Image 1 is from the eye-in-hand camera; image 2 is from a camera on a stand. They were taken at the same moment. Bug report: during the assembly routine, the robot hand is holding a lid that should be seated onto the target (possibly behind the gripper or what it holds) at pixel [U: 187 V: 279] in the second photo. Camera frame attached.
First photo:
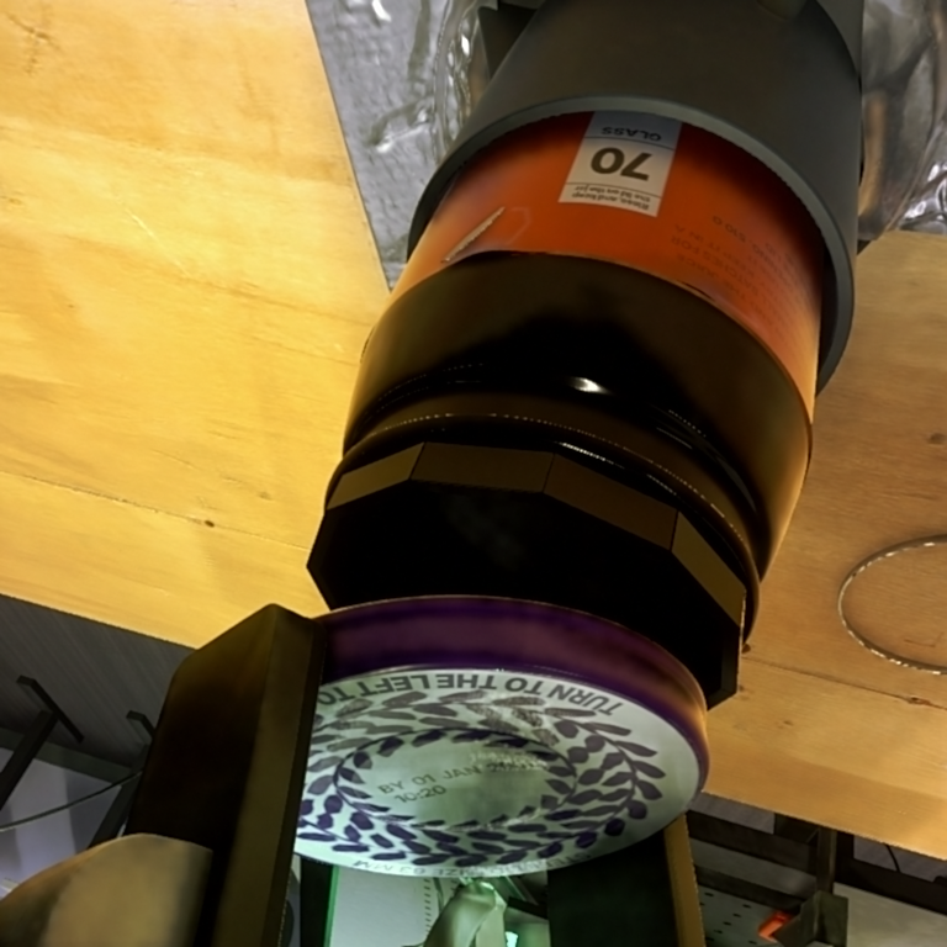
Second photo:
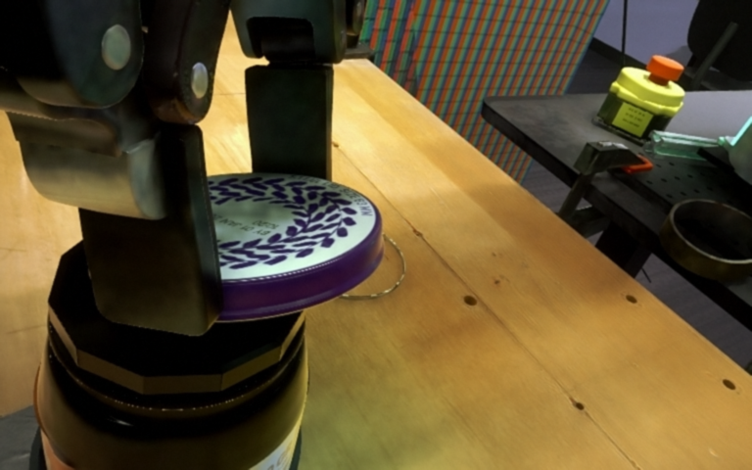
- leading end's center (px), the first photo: (455, 734)
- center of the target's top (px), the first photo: (513, 628)
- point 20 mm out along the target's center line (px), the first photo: (470, 770)
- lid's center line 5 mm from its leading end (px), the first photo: (455, 770)
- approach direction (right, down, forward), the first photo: [0.28, -0.74, 0.61]
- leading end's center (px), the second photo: (244, 246)
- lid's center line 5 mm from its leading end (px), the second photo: (242, 227)
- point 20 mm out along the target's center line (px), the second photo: (190, 214)
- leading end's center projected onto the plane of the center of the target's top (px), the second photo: (239, 282)
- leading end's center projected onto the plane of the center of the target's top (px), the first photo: (479, 660)

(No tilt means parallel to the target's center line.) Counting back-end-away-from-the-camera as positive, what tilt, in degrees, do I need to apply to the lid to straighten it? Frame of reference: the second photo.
-15 degrees

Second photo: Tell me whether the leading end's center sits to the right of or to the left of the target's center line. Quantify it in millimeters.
right, 12.5 mm

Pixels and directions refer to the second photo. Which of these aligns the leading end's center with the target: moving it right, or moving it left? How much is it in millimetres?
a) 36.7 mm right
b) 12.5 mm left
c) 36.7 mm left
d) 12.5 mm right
b

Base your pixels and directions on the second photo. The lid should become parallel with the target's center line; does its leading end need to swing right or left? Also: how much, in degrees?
left, 9°
